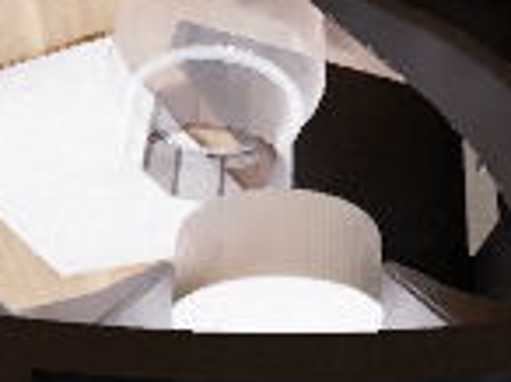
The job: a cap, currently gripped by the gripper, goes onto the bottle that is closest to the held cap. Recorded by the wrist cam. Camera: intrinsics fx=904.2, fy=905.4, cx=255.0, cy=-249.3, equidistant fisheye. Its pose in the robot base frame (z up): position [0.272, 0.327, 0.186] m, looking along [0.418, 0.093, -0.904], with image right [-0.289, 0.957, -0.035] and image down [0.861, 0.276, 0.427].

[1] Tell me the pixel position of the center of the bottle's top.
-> [207, 166]

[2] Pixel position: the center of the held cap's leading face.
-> [277, 244]

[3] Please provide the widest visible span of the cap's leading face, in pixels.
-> 204 px

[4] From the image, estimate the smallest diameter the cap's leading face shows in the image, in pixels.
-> 103 px

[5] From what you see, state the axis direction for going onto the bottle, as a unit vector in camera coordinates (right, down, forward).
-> [0.04, -0.43, 0.90]

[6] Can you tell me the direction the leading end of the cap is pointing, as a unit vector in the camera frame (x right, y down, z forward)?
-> [0.02, -0.45, 0.89]

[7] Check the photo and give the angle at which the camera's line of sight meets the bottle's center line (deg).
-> 52 deg

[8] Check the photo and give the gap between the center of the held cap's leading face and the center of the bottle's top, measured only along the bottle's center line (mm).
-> 14 mm

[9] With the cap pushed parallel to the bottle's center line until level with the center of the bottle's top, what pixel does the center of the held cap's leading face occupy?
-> [279, 183]

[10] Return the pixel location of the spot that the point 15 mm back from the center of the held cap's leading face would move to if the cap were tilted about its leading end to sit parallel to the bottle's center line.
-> [276, 313]

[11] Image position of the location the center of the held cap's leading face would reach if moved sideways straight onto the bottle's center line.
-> [201, 227]

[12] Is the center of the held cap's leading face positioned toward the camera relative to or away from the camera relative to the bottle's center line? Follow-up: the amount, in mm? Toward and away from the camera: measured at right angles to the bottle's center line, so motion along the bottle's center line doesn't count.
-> away, 4 mm

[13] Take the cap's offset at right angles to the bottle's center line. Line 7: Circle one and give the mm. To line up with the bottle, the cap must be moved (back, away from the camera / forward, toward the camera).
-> Forward, toward the camera, 4 mm

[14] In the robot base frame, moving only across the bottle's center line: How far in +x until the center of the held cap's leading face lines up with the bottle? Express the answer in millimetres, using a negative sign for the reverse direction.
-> -1

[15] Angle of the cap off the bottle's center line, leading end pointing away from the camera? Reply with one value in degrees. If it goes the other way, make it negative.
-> -2

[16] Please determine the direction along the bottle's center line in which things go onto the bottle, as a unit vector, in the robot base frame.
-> [0.00, 0.00, -1.00]

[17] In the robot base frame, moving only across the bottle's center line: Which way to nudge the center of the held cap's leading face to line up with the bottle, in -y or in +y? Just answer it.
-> -y

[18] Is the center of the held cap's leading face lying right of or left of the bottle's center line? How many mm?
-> right, 14 mm

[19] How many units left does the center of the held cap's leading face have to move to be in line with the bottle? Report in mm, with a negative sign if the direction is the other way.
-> +14

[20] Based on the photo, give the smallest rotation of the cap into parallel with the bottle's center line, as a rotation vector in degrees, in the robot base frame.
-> [1, -1, 0]
